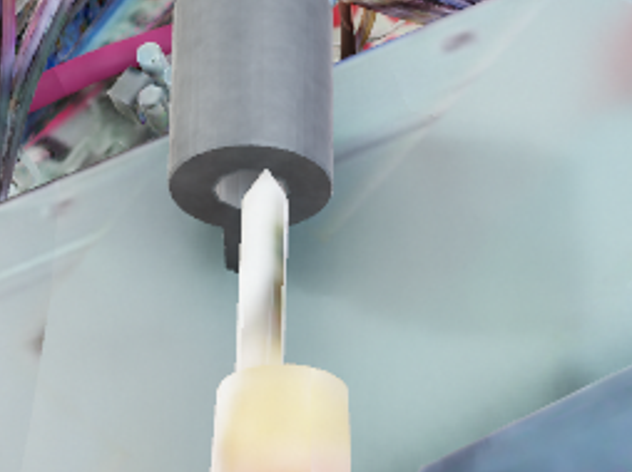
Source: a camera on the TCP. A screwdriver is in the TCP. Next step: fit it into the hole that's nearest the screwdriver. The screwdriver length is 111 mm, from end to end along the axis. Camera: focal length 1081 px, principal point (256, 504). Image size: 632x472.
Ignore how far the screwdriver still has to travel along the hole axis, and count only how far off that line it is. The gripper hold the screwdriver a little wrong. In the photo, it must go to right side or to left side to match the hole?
Left side
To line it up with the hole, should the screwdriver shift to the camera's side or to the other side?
the other side
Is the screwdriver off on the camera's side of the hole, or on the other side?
the camera's side
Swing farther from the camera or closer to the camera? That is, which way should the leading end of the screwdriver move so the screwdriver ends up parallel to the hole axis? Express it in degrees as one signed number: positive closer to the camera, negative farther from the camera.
6
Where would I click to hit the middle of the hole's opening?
(250, 190)
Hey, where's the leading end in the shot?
(266, 167)
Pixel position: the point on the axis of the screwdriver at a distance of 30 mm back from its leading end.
(259, 383)
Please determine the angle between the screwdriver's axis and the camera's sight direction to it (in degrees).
53°
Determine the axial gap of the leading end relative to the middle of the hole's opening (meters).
0.0021 m
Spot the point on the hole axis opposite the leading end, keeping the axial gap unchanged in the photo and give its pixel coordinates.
(250, 205)
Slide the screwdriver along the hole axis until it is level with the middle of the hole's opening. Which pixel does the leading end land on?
(266, 152)
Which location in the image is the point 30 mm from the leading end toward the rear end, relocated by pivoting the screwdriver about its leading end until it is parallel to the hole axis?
(264, 393)
